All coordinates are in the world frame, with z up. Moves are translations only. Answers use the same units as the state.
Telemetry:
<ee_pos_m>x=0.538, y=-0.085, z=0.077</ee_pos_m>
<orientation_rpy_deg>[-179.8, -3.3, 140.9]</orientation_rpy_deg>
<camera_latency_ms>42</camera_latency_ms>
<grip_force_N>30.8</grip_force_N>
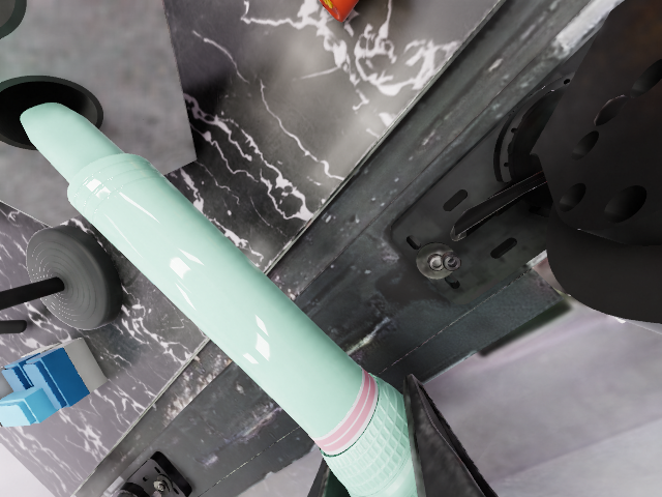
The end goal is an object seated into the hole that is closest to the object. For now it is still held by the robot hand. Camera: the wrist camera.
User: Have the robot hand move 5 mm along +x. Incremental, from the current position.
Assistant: x=0.005, y=0.000, z=0.000
